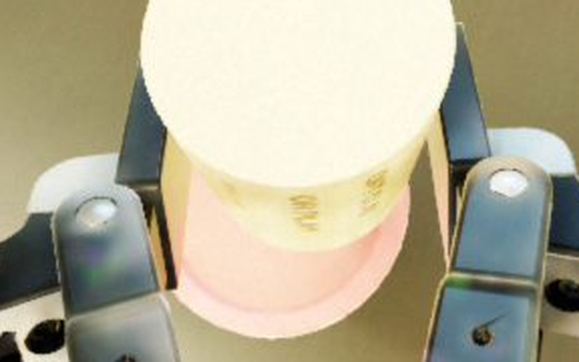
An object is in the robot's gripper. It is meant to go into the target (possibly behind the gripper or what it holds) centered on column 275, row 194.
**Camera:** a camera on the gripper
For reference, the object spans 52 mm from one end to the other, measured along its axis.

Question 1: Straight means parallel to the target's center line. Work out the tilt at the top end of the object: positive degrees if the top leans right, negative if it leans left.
+4°

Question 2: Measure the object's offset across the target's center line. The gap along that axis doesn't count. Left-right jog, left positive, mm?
9.9 mm

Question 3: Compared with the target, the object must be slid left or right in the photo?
Left

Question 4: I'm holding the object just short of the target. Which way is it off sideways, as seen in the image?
Right.

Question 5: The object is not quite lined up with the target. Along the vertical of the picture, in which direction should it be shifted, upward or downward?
Downward

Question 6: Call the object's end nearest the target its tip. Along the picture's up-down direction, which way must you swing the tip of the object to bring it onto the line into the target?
Upward
